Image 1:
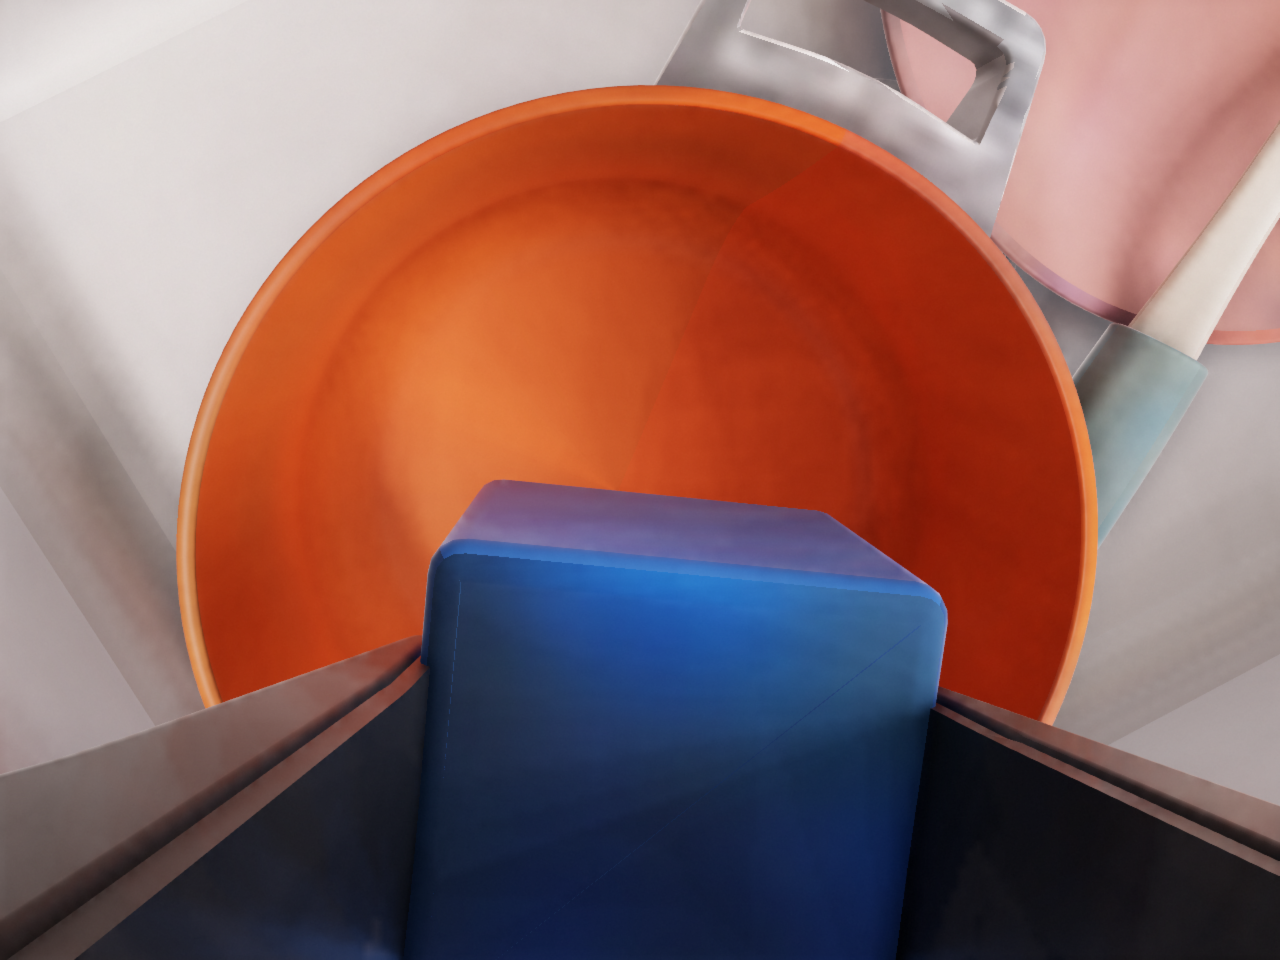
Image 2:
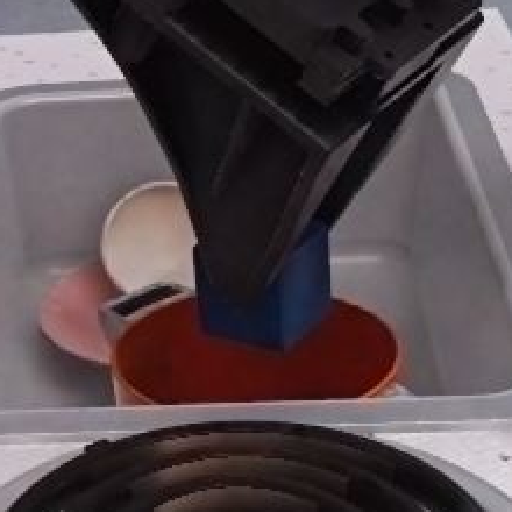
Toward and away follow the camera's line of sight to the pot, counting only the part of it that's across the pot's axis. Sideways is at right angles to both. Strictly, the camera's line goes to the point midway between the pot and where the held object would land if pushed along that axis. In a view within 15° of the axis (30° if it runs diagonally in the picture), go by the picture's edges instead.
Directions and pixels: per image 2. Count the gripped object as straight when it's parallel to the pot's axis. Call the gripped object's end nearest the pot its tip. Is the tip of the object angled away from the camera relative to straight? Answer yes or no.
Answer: yes
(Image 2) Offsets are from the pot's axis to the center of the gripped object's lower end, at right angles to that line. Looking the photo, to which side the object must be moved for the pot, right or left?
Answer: Left
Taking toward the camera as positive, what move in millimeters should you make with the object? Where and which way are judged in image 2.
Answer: -4.8 mm
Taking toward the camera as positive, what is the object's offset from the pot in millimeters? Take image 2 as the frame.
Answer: 4.8 mm
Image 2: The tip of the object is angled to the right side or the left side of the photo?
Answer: It is angled to the right side.
